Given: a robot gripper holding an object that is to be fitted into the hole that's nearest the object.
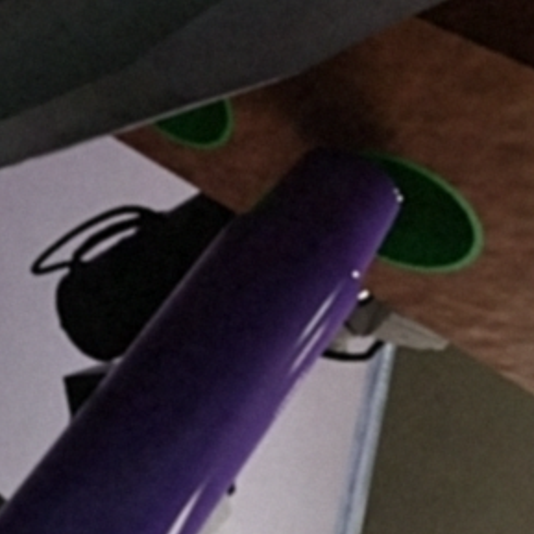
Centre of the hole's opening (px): [388, 214]
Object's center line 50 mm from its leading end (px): [218, 359]
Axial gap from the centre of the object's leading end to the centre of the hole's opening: 5.1 mm
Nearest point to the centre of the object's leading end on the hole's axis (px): [376, 230]
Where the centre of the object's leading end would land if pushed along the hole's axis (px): [360, 167]
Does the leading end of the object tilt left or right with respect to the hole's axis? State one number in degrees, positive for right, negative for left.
-1.1
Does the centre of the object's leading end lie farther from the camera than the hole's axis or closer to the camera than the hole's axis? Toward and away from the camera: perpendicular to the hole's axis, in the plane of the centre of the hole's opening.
Closer
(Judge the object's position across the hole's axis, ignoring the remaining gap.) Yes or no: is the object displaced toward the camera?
Yes
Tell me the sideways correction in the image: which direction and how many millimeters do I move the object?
Right, 11.1 mm
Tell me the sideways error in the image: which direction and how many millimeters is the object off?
Left, 11.1 mm
